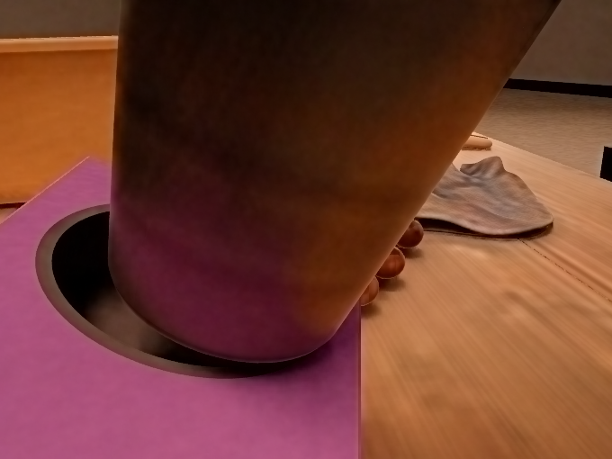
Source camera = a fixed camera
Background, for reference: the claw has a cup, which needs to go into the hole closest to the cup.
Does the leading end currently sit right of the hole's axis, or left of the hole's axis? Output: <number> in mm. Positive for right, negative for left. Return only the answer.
+8
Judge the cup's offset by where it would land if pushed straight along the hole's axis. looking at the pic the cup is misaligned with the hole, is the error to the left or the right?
to the right
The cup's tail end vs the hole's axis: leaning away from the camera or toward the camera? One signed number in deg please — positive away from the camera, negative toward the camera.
-0.5
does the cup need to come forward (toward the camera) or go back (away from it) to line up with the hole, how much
back, 4 mm
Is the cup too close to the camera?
Yes.
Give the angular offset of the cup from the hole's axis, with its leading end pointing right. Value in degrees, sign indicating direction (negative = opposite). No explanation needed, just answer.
+1.0
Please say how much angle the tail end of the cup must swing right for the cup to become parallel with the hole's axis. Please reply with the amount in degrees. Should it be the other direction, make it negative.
+1.0
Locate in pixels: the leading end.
[227, 286]
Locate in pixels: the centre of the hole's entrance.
[190, 276]
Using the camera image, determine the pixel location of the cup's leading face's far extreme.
[242, 234]
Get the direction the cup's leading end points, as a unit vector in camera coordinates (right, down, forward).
[-0.34, 0.81, 0.47]
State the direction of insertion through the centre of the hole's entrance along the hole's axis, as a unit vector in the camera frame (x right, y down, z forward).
[-0.36, 0.81, 0.46]
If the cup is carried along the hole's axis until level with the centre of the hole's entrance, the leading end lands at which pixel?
[223, 297]
